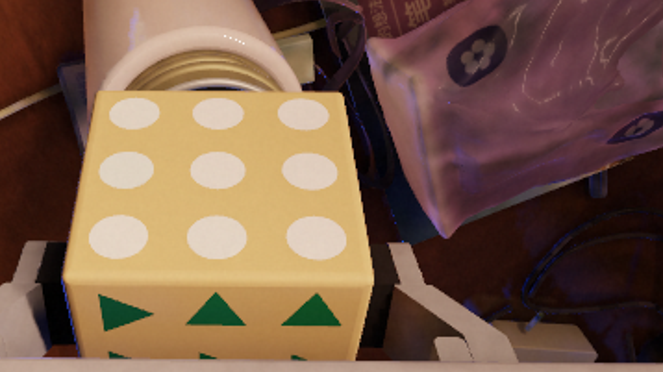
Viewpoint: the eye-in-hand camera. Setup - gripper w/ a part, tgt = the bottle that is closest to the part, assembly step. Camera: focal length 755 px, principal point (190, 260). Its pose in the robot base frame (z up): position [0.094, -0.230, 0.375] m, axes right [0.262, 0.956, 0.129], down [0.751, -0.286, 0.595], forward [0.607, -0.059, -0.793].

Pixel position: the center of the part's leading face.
(217, 179)
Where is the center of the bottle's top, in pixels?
(210, 172)
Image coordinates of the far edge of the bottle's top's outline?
(233, 248)
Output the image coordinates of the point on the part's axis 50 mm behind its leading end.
(215, 338)
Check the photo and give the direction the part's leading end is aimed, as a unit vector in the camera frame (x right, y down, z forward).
[0.03, -0.75, 0.66]
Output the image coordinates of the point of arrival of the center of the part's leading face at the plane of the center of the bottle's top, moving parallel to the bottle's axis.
(210, 158)
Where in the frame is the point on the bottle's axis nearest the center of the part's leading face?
(217, 194)
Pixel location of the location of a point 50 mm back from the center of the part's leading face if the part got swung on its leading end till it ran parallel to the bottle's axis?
(255, 303)
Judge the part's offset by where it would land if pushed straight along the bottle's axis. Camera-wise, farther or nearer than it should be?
Nearer
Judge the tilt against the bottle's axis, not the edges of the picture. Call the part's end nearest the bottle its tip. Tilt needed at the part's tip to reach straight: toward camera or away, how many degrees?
Away, 9°
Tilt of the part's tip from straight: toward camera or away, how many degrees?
Toward, 9°
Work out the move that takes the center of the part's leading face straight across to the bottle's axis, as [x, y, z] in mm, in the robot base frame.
[4.3, -1.1, 0.0]
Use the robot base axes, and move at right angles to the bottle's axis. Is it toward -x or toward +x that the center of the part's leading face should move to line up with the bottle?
+x
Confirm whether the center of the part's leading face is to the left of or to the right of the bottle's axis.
right
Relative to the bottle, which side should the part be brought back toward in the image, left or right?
Left
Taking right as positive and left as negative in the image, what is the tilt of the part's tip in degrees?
12°
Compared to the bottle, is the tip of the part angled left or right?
Right.
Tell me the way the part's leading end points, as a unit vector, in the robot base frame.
[-0.16, 0.20, -0.97]
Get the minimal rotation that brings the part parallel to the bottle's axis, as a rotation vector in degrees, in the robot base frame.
[-12, -9, 0]
